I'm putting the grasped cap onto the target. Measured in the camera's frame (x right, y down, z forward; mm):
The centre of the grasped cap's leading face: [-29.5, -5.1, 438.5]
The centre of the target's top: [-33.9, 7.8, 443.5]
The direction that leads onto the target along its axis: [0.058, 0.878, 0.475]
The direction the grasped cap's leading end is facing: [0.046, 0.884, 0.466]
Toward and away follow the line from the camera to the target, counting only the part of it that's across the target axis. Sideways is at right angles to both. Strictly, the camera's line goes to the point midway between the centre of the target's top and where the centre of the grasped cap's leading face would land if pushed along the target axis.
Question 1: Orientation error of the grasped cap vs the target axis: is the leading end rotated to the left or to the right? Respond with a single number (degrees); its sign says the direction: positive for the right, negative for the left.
-1

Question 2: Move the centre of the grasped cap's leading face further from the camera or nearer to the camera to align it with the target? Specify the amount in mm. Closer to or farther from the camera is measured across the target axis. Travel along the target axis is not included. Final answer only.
1.2 mm nearer

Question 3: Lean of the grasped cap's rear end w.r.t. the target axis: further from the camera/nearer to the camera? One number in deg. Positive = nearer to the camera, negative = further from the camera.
-1

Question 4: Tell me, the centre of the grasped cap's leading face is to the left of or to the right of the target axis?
Right
